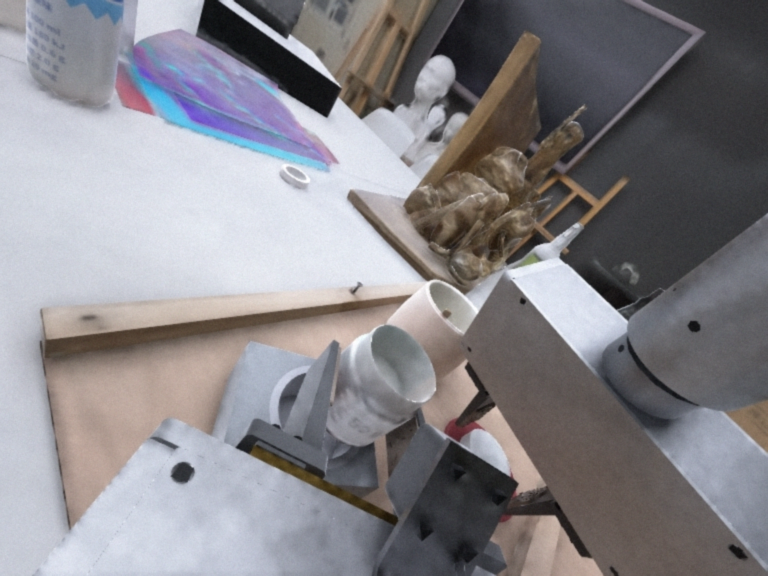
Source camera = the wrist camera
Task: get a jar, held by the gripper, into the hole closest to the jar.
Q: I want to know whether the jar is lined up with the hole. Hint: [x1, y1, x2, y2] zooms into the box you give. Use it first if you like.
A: [210, 300, 440, 530]
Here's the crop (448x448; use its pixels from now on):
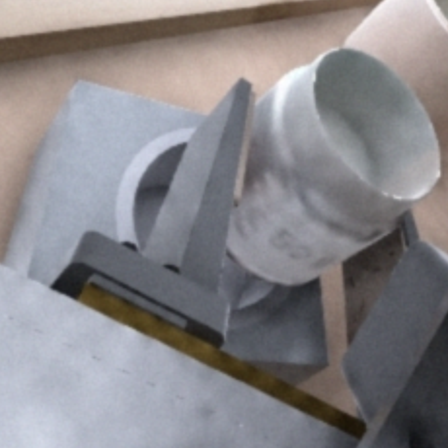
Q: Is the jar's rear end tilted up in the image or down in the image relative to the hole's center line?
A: Down
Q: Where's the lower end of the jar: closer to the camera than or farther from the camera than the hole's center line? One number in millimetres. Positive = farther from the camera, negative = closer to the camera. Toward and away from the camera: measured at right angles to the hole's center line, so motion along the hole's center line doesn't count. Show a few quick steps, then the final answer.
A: Leading end at [271, 200], hole at [217, 217]
Gap along the axis ≈ 12.6 mm
Pushed straight in, it lands at [251, 219]
Its miss has a component of 24.5 px farther from the camera
Scale that way ≈ 2.72 px/mm
Offset = 24.5 / 2.72 = 9.0 mm
Answer: +9.0
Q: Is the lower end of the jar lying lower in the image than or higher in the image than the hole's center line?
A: Lower
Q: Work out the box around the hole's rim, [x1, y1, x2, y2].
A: [133, 140, 291, 309]
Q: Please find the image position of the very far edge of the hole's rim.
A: [266, 172]
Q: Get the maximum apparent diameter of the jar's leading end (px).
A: 170 px
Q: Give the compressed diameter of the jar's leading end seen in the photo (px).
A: 127 px
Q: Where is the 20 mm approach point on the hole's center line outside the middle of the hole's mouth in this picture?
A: [249, 184]
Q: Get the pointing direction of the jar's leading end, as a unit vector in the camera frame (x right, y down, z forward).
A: [-0.62, 0.61, 0.49]
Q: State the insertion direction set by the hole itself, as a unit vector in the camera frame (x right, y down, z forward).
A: [-0.57, 0.67, 0.49]
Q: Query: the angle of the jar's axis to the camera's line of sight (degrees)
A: 43 degrees
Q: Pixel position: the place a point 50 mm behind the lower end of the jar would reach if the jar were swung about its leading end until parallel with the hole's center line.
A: [367, 109]
